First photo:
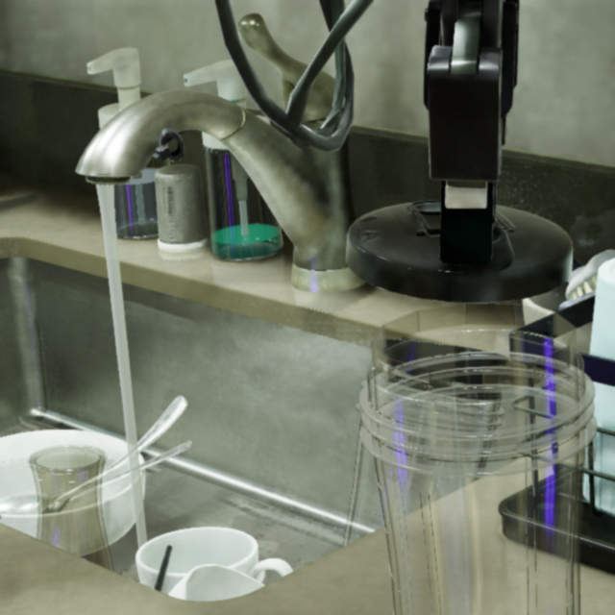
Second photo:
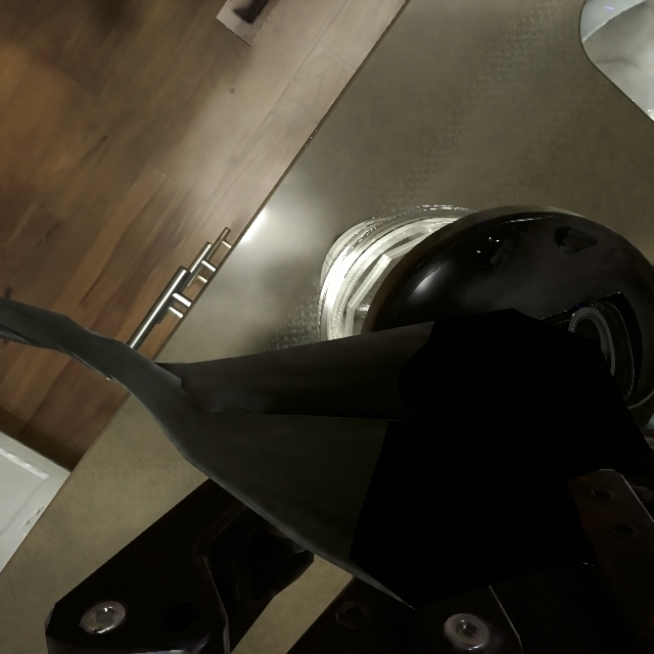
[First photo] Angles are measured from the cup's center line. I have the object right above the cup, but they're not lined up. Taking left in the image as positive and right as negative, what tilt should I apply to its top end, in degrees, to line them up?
6°

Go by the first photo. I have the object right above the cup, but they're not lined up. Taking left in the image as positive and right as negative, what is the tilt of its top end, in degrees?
-6°

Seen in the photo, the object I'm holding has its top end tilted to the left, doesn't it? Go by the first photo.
No

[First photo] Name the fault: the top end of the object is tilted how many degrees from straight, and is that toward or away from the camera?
2 degrees toward the camera

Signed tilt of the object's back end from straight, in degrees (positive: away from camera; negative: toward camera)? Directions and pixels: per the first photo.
-2°

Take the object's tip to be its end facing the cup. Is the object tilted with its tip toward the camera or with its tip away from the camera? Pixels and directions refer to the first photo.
It's tilted 2° with its tip away from the camera.

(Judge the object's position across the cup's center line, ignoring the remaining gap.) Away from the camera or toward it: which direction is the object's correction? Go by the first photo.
Toward the camera.

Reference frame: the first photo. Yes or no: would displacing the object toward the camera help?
Yes

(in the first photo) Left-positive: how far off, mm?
5.0 mm

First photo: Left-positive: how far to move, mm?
-5.0 mm
